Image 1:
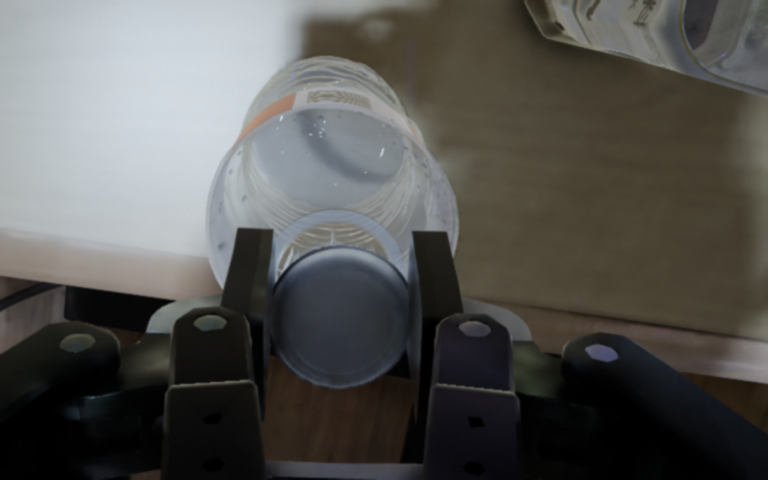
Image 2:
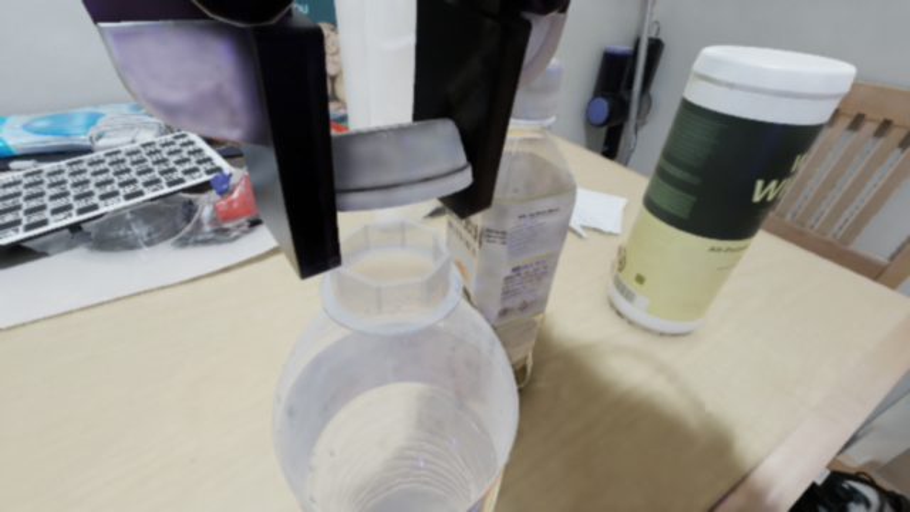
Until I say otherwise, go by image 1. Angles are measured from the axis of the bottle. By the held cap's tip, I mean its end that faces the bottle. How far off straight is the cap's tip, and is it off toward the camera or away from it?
17°, away from the camera

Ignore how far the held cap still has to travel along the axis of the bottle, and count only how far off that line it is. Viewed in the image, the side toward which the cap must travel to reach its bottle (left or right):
Left

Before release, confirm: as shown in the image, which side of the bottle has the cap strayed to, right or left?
Right

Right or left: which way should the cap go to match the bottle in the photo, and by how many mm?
Left, 1.5 mm
